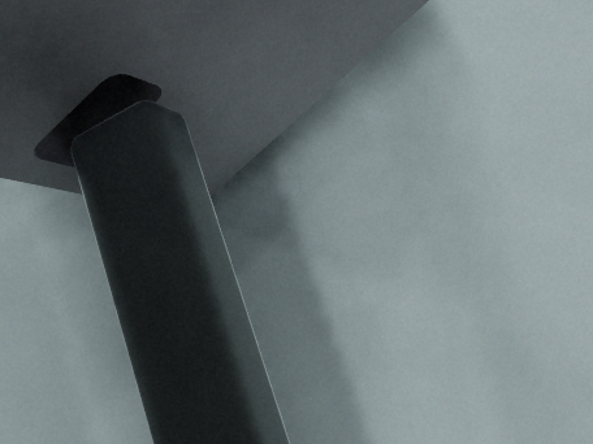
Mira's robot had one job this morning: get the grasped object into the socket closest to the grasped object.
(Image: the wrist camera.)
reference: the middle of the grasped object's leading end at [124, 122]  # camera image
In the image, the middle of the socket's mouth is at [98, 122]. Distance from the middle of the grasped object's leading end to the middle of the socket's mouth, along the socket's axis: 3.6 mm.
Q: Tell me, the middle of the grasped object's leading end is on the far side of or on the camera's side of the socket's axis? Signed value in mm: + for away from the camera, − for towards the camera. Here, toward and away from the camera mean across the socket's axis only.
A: -2.9
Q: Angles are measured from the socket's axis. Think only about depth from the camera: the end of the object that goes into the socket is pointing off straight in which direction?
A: Toward the camera
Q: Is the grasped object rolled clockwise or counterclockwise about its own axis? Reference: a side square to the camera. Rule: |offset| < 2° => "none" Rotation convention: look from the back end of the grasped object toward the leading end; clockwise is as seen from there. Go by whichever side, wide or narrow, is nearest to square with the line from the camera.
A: Counterclockwise
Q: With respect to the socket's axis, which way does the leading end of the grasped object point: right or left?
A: Right
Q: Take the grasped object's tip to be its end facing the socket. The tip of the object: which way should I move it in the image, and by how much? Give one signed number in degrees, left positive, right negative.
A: 14°
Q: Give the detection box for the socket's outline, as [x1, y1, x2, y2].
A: [25, 69, 169, 169]
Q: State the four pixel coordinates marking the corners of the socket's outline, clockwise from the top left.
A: [25, 155], [114, 69], [169, 89], [84, 169]
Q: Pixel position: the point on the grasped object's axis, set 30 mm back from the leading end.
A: [192, 349]
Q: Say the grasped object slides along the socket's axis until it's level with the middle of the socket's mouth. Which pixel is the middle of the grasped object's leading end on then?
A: [110, 101]
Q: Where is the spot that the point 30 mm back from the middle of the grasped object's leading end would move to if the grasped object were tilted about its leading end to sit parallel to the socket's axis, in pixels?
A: [248, 319]
